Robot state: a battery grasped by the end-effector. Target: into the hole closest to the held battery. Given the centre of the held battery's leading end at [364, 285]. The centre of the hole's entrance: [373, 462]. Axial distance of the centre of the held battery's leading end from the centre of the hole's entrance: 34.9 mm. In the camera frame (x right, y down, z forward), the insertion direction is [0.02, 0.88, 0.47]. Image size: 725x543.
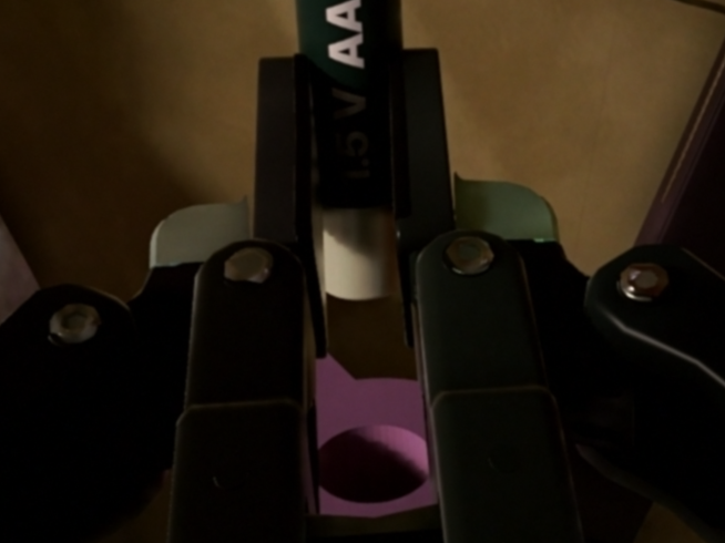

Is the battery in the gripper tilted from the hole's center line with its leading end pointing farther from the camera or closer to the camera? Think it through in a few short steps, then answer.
Leading end at [364, 285]
30 mm back along its center line: [353, 96]
If it were straight, that would be at [354, 99]
The difference has a component of 2.5 px farther from the camera
At about 2.94 px/mm, that's 2.5 / 2.94 = 0.9 mm
Its rear end leans asin(0.9 / 30) = 2° that way, so its leading end points closer to the camera
=> closer
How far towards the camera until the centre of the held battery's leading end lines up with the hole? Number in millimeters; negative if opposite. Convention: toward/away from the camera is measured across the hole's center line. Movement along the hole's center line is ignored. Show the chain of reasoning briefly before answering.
Leading end at [364, 285], hole at [373, 462]
Gap along the axis ≈ 34.9 mm
Pushed straight in, it lands at [375, 470]
Its miss has a component of 8.3 px closer to the camera
Scale that way ≈ 4.01 px/mm
Offset = 8.3 / 4.01 = 2.1 mm
=> -2.1
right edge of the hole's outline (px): [433, 458]
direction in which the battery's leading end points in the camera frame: [0.02, 0.89, 0.45]
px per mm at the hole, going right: 6.2
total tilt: 2 deg
